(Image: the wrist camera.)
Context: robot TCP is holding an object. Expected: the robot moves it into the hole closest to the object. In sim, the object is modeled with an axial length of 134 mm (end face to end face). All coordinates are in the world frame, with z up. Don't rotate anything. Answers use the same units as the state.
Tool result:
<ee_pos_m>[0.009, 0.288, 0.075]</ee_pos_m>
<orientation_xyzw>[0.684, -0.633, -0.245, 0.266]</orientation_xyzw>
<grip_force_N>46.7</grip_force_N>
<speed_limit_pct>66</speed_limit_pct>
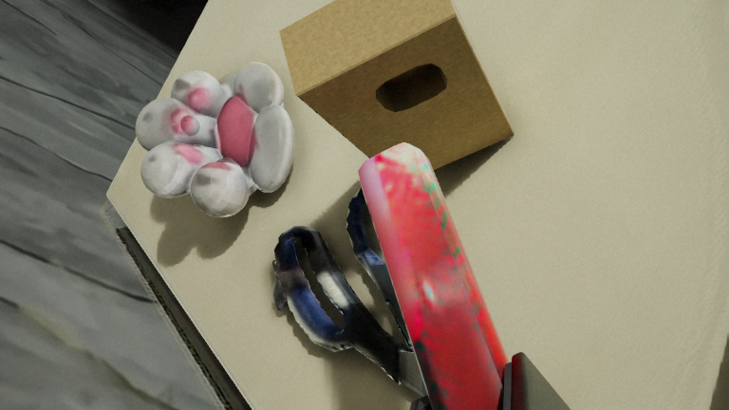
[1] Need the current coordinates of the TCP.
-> [0.009, 0.288, 0.075]
